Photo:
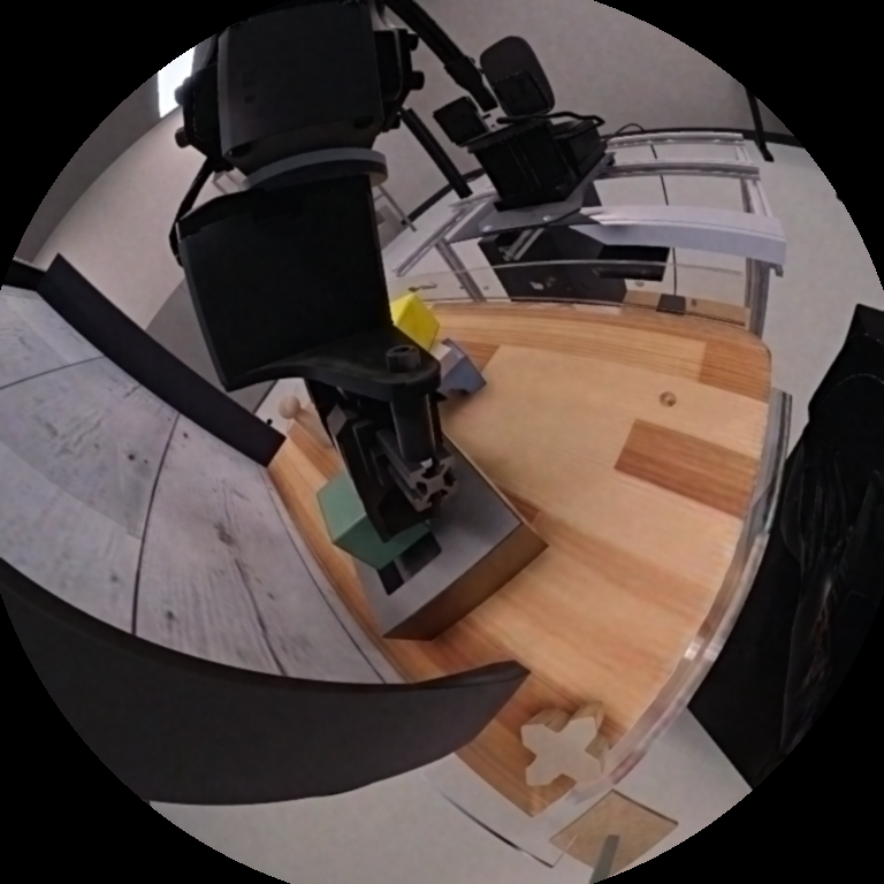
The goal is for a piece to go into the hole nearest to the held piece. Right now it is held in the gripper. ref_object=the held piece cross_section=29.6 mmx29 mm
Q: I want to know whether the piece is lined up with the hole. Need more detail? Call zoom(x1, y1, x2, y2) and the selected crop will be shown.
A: zoom(270, 460, 490, 680)
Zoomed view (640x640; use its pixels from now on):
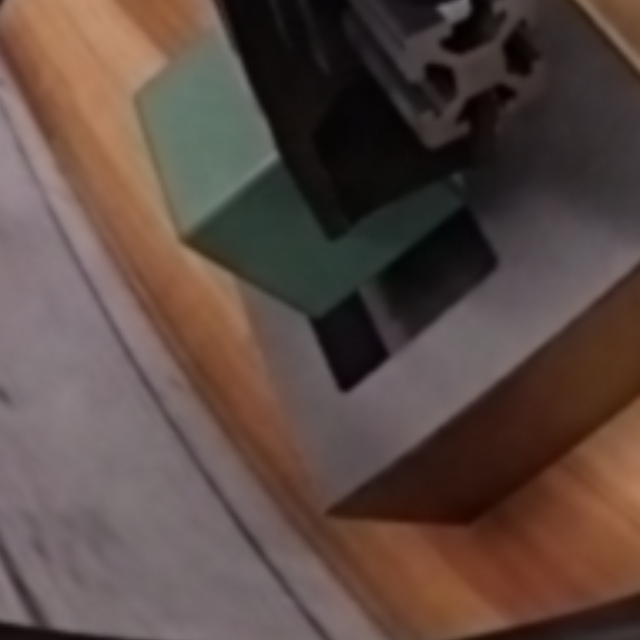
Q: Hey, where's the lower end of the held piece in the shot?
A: [354, 194]
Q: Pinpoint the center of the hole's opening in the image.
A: [376, 250]
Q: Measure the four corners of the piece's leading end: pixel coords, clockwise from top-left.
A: [252, 187], [389, 74], [476, 200], [317, 326]
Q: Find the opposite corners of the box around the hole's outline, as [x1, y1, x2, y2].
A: [274, 111, 502, 397]
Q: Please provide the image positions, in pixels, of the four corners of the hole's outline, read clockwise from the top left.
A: [274, 237], [409, 111], [502, 264], [342, 397]
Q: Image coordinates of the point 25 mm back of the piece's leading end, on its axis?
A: [251, 112]
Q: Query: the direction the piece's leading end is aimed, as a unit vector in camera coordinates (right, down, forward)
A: [0.43, 0.60, 0.68]
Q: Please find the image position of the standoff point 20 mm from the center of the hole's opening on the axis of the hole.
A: [279, 207]
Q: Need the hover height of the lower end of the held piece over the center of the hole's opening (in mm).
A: 2.2 mm
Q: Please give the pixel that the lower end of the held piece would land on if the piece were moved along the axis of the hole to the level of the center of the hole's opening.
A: [364, 199]
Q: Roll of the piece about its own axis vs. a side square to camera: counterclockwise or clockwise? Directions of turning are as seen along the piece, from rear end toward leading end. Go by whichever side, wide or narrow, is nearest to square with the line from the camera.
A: clockwise
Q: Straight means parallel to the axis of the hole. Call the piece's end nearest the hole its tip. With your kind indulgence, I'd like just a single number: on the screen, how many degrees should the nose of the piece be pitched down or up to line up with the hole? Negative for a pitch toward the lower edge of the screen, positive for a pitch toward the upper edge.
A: +8°
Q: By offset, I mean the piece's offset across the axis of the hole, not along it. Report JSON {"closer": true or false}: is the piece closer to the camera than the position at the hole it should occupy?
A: {"closer": false}
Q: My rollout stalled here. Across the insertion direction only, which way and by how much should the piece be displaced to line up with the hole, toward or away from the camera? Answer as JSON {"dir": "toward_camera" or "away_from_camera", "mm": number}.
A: {"dir": "toward_camera", "mm": 6.5}
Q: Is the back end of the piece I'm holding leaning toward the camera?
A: Yes.
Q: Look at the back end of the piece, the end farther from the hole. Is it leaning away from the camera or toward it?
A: Toward it
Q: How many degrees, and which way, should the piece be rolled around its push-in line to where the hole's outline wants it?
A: 3° clockwise.
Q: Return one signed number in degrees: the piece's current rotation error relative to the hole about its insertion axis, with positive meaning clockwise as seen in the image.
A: -3
